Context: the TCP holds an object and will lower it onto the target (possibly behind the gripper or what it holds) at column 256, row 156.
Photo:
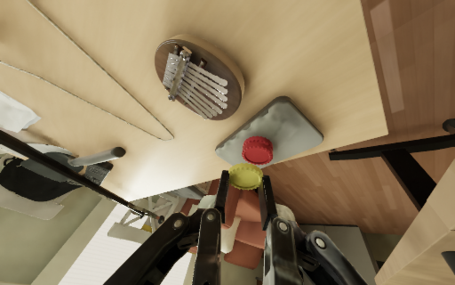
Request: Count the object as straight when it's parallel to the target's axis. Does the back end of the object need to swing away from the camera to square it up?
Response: Yes

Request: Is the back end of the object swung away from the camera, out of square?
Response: No

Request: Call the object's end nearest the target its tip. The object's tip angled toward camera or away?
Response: away

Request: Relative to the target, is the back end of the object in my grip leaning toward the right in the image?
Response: Yes

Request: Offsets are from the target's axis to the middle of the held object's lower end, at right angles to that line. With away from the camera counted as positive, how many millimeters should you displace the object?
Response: 4 mm

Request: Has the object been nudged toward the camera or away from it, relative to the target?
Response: Toward it

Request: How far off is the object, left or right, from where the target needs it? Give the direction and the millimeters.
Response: 9 mm left

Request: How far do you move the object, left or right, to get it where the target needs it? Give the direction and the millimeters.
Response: 9 mm right

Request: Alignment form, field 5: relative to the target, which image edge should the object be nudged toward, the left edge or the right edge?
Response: Right edge
